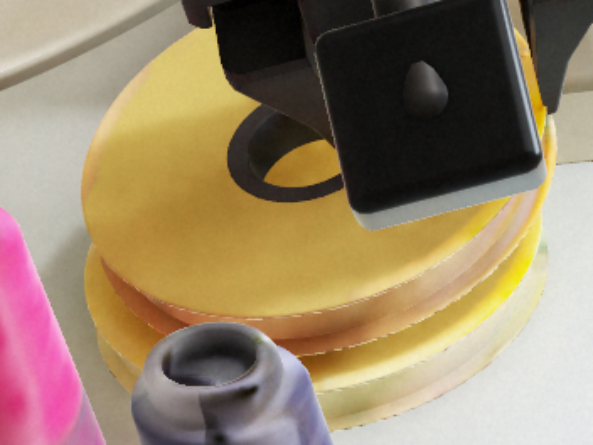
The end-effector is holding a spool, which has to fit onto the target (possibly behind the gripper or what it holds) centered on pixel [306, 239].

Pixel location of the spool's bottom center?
(321, 184)

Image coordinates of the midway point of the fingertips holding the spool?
(450, 122)

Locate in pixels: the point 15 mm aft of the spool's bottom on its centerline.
(308, 143)

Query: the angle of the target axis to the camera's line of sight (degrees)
53.1°

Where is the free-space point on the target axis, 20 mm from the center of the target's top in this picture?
(292, 179)

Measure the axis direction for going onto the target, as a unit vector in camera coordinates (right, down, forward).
[0.29, 0.70, 0.65]

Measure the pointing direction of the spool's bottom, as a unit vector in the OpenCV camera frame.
[0.36, 0.59, 0.72]

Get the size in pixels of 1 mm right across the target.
3.9

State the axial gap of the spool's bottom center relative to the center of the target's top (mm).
14.0 mm

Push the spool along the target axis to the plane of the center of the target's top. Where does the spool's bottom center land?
(330, 225)

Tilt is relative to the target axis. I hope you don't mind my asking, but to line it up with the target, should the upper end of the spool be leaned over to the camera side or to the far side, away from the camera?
Far side

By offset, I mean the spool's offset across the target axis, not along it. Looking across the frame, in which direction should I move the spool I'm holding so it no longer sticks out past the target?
To the left.

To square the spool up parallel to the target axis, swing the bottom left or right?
left

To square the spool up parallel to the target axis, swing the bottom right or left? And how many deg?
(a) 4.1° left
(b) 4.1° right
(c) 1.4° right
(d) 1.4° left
a

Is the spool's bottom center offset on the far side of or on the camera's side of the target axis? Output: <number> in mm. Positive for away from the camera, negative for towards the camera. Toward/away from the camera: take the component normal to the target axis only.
+3.5

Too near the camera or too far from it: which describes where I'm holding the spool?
Too far from it.
